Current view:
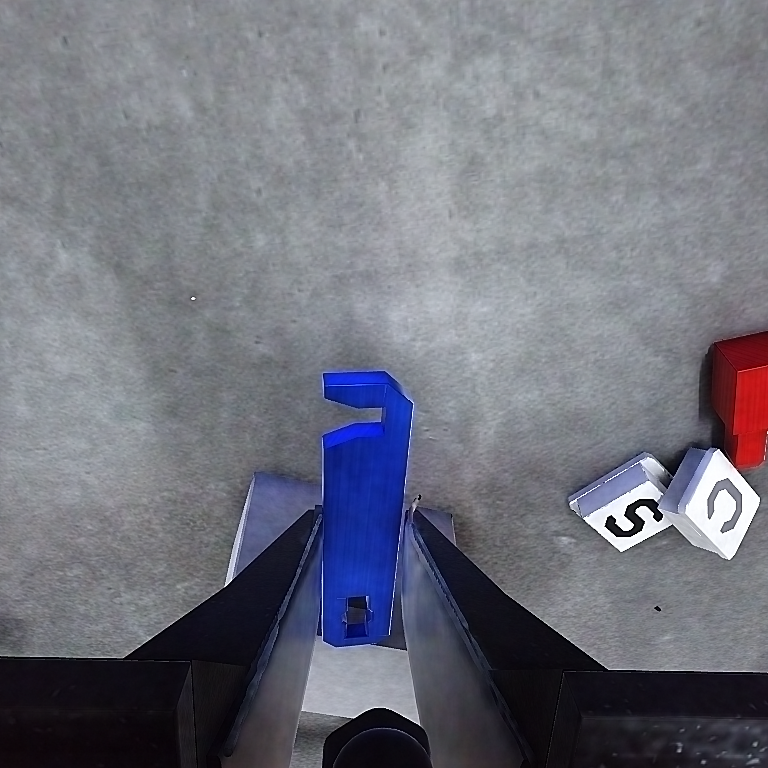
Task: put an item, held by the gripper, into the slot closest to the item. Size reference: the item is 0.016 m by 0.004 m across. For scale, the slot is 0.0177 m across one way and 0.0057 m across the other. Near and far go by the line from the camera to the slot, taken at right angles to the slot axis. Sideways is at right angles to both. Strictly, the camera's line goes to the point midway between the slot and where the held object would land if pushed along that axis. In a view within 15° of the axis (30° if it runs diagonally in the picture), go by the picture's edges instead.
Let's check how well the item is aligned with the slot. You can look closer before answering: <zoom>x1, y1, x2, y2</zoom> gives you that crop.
<zoom>200, 428, 540, 768</zoom>
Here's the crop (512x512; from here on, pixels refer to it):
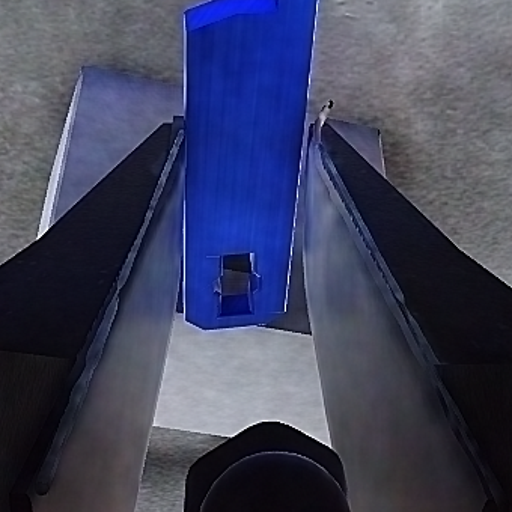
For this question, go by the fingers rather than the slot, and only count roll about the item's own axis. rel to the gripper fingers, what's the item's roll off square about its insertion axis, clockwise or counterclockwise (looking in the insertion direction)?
counterclockwise
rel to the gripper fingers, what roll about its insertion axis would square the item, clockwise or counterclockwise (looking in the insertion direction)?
clockwise
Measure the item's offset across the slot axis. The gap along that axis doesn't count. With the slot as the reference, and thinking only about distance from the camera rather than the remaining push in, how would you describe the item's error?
Closer to the camera than the target
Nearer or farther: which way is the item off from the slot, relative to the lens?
Nearer
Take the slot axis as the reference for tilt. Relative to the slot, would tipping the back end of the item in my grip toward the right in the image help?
Yes
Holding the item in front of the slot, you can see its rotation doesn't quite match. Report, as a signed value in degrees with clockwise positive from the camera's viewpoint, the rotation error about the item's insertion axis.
-7 degrees
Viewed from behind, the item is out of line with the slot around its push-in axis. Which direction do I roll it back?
Clockwise
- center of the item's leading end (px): [233, 317]
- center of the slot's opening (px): [226, 255]
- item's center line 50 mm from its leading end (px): [245, 92]
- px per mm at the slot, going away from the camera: 4.6
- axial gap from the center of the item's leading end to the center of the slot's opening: 6.3 mm
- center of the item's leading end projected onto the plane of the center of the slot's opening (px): [222, 338]
